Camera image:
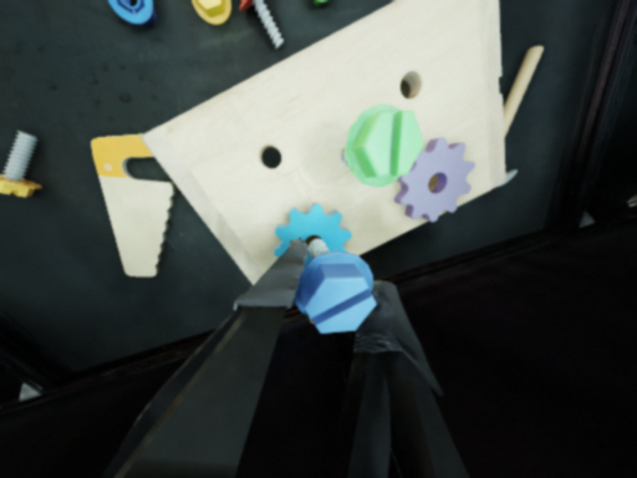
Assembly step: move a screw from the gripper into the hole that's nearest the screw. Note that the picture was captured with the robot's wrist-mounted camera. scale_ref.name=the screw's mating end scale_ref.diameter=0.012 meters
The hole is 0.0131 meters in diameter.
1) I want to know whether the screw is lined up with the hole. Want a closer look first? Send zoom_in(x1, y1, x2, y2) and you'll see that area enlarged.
zoom_in(240, 200, 370, 330)
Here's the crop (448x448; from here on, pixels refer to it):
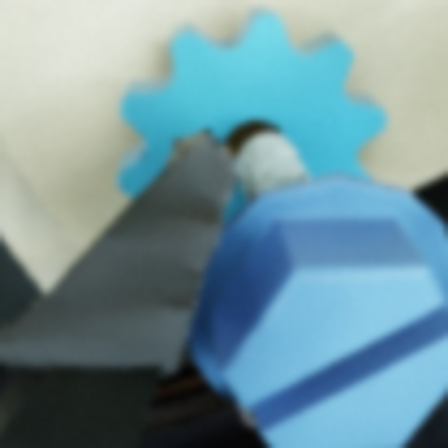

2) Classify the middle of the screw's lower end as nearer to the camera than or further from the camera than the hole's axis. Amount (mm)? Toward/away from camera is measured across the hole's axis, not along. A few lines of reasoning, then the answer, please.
Leading end at (267, 158), hole at (255, 153)
Gap along the axis ≈ 4.6 mm
Pushed straight in, it lands at (263, 149)
Its miss has a component of 0.5 px nearer to the camera
Scale that way ≈ 4.69 px/mm
Offset = 0.5 / 4.69 = 0.1 mm
Final answer: nearer, 0.1 mm

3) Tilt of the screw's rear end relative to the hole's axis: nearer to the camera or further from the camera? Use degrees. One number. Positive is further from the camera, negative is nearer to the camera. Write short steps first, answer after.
Leading end at (267, 158)
50 mm back along its center line: (333, 317)
If it were straight, that would be at (329, 325)
The difference has a component of 6.4 px nearer to the camera
At about 6.81 px/mm, that's 6.4 / 6.81 = 0.9 mm
Its rear end leans asin(0.9 / 50) = 1° that way, so its leading end points further from the camera
Final answer: -1

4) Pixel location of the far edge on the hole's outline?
(265, 181)

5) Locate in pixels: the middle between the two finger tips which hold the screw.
(351, 210)
